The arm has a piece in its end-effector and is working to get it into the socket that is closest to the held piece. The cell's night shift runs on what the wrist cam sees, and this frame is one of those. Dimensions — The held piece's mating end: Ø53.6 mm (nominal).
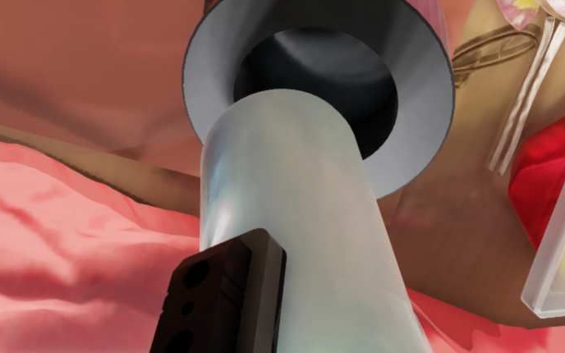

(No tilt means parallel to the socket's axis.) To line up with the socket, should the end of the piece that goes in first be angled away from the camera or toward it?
toward
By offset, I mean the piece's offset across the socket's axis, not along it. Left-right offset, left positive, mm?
7.5 mm
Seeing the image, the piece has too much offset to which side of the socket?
The left
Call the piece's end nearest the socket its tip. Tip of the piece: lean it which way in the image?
Right
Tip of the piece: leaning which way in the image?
Left
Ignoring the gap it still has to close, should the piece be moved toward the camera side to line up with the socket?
Yes
